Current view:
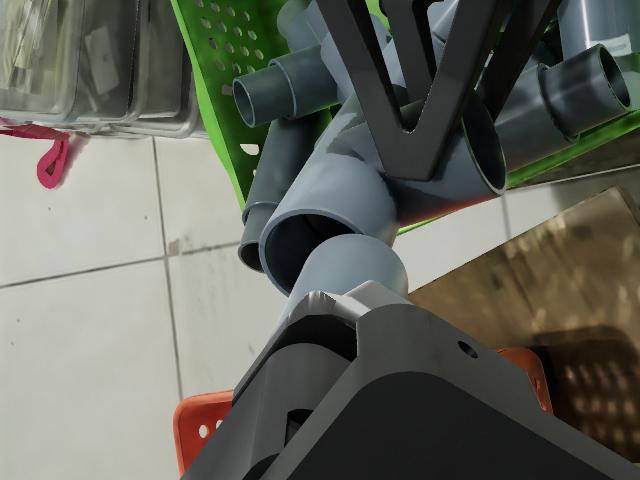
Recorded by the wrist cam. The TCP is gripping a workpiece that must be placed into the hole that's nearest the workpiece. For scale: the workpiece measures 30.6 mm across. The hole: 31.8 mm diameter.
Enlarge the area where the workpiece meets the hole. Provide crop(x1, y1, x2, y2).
crop(220, 120, 580, 480)
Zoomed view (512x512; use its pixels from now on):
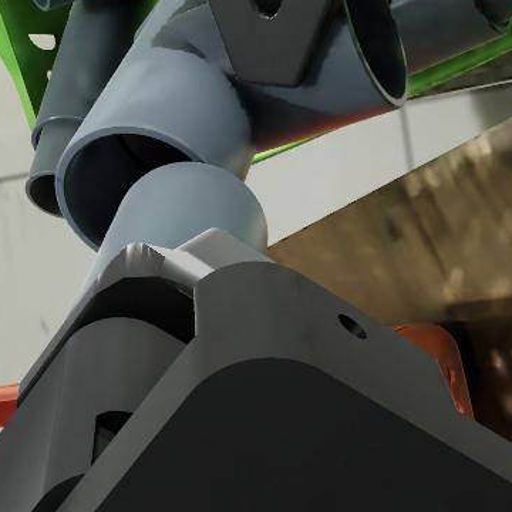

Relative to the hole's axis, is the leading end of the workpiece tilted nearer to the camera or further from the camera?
further

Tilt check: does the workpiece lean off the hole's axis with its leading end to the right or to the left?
left
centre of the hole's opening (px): [139, 202]
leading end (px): [191, 233]
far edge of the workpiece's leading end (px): [162, 296]
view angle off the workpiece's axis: 23 degrees
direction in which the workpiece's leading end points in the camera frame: [0.15, -0.33, 0.93]
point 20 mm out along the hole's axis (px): [110, 260]
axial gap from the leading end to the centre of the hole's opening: 7.2 mm
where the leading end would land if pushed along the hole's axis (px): [199, 213]
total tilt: 17 degrees
